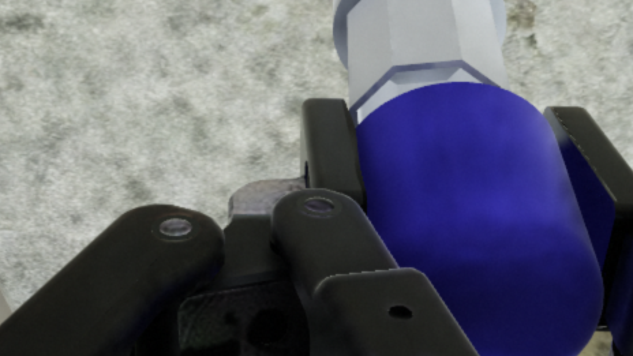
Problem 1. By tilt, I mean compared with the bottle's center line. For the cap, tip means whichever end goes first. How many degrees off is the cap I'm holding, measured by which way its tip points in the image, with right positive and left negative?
-2°

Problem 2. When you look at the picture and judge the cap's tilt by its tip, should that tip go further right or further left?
The tip should go further right.

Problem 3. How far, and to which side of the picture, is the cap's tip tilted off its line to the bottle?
2° to the left

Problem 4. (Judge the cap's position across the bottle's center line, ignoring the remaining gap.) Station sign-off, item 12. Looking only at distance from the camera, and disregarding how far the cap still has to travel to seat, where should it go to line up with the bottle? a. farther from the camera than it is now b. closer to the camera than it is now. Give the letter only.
a

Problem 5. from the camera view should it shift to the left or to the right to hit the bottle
to the left

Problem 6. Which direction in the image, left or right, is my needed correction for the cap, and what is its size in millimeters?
Left, 1.8 mm
